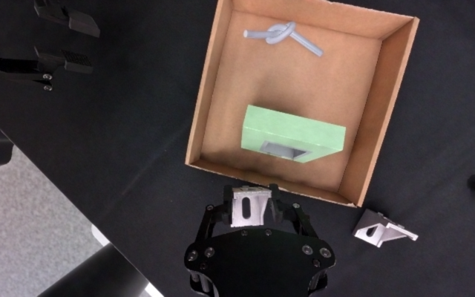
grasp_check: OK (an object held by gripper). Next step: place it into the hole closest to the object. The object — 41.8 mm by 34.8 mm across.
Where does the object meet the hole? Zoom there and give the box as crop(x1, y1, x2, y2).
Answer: crop(180, 140, 330, 290)
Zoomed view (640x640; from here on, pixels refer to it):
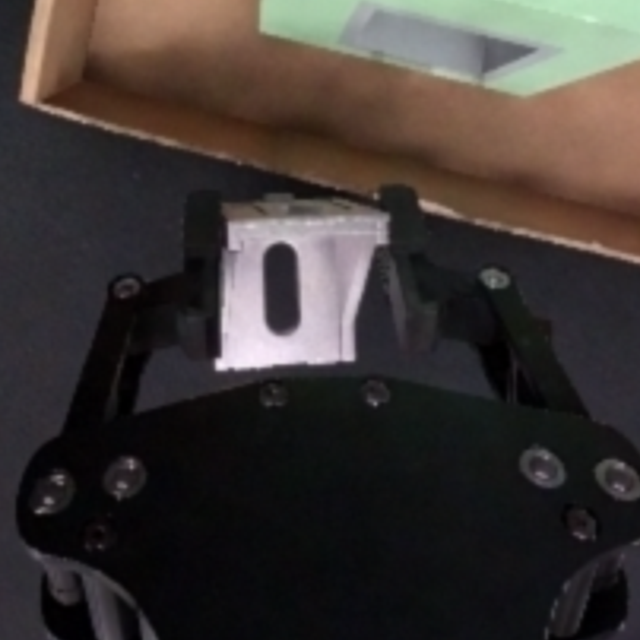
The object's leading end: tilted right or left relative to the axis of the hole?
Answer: left
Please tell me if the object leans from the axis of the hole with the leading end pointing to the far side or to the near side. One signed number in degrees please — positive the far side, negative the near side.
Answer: -6.1
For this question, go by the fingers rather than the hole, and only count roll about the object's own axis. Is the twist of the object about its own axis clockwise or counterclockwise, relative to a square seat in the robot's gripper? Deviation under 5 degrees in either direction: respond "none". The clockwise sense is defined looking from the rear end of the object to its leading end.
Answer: clockwise
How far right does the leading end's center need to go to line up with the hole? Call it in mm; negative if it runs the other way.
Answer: 25
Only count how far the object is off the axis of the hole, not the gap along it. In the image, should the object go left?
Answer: No
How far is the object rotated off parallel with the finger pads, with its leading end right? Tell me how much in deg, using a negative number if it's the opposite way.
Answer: 0.0
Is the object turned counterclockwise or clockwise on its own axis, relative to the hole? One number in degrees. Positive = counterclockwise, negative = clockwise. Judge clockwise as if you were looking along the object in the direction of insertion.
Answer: -8.5
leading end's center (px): (290, 198)
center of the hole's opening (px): (434, 46)
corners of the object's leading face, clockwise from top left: (262, 193), (292, 192), (323, 204), (287, 205)
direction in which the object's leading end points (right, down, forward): [-0.03, -0.99, 0.12]
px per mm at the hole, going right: 4.3
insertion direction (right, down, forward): [0.24, -0.95, 0.19]
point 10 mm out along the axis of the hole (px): (426, 86)
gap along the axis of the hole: 43 mm
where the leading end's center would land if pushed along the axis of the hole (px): (331, 23)
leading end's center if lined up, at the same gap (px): (397, 225)
